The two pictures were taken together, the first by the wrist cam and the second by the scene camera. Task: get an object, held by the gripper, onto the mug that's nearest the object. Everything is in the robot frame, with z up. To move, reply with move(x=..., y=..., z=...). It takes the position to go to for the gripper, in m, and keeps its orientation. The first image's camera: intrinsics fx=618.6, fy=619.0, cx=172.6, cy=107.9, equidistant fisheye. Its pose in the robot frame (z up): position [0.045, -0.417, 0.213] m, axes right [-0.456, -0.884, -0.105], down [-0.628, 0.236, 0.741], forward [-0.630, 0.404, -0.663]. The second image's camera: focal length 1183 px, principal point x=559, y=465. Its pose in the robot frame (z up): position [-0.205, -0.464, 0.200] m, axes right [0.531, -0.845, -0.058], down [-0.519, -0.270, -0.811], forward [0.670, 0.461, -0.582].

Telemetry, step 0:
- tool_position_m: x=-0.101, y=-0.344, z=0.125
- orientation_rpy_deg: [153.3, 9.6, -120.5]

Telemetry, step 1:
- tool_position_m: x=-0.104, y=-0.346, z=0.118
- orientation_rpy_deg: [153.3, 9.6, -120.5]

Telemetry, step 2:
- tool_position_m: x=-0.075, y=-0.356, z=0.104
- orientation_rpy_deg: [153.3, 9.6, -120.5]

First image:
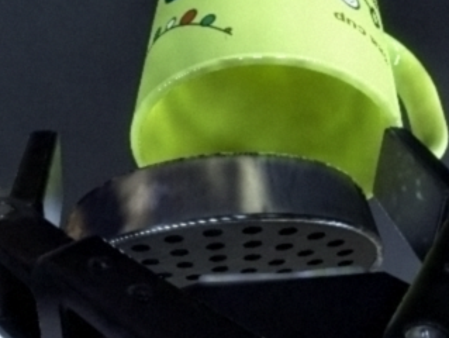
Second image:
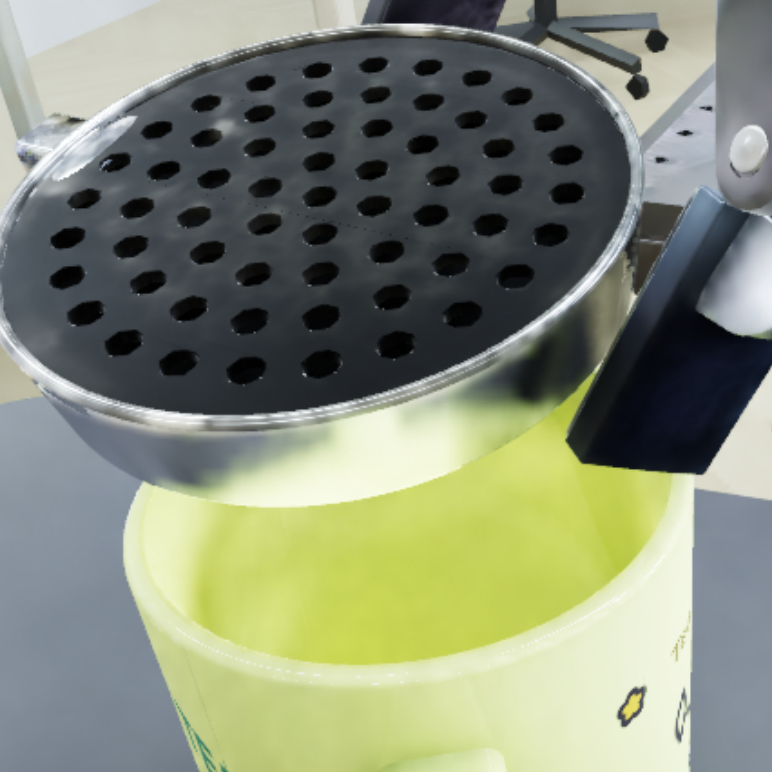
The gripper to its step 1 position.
move(x=-0.104, y=-0.346, z=0.118)

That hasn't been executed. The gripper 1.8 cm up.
move(x=-0.075, y=-0.356, z=0.122)

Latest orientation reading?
[153.3, 9.6, -120.5]

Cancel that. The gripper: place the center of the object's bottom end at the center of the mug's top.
move(x=-0.081, y=-0.369, z=0.078)
